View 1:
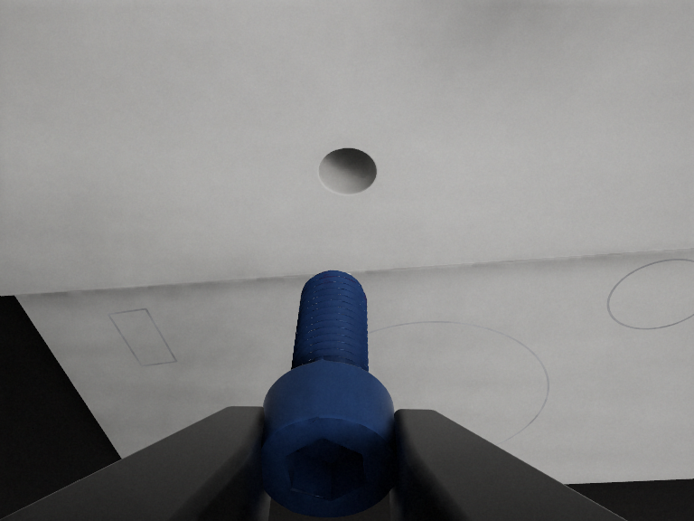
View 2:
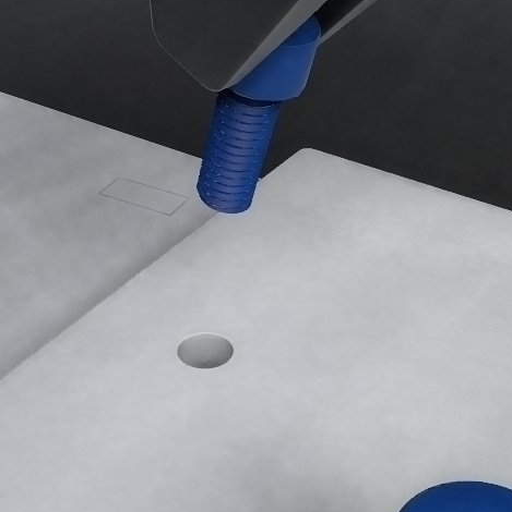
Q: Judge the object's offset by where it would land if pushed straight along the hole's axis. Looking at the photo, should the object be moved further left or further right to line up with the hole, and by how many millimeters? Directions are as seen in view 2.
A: Further left, 3.2 mm
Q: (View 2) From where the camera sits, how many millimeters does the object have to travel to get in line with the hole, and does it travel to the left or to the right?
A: 3.2 mm, to the left
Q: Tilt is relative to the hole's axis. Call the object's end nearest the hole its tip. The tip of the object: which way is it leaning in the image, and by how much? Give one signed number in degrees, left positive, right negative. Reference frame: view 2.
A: 11°
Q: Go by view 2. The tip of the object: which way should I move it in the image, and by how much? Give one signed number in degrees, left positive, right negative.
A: -11°
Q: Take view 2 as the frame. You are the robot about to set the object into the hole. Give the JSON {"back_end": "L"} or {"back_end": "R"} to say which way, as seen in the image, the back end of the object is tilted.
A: {"back_end": "R"}
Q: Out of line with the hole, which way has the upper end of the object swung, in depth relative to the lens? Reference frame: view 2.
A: Toward the lens
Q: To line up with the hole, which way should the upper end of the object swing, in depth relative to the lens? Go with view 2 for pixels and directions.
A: Away from the lens
